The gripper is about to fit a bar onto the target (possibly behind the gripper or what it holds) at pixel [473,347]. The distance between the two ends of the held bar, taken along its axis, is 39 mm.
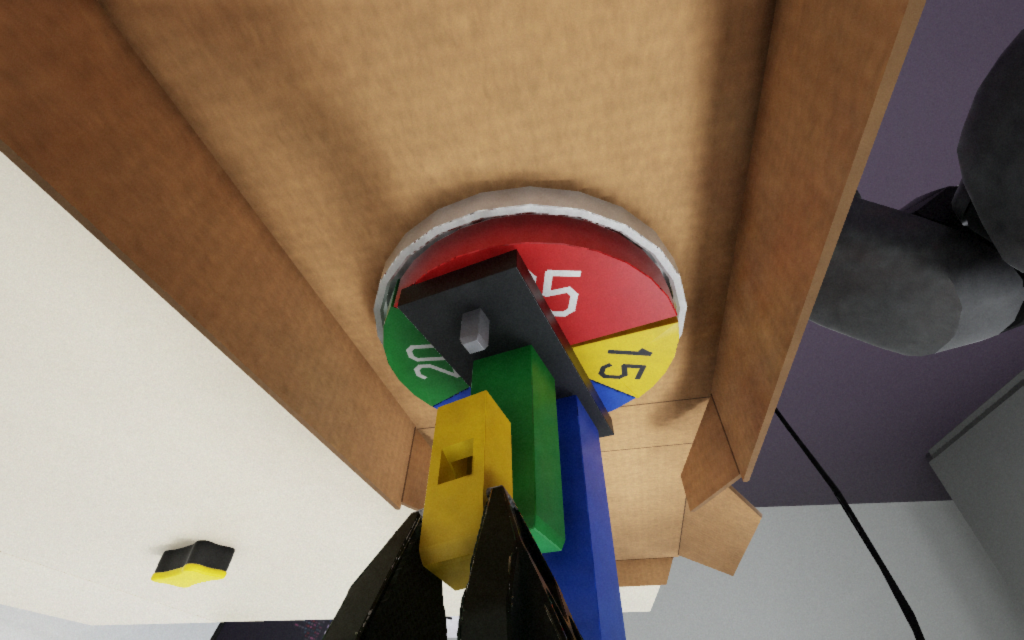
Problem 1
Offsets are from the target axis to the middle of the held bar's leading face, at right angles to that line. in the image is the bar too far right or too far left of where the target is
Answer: too far right
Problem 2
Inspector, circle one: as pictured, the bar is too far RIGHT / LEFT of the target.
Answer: Right
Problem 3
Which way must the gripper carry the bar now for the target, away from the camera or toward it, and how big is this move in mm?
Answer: Away from the camera, 2 mm.
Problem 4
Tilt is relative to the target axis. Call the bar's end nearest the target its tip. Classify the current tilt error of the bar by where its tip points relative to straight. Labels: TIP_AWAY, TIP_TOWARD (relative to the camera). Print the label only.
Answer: TIP_AWAY
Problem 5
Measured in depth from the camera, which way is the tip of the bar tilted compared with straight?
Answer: Away from the camera
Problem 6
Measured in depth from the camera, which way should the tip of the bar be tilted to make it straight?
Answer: Toward the camera
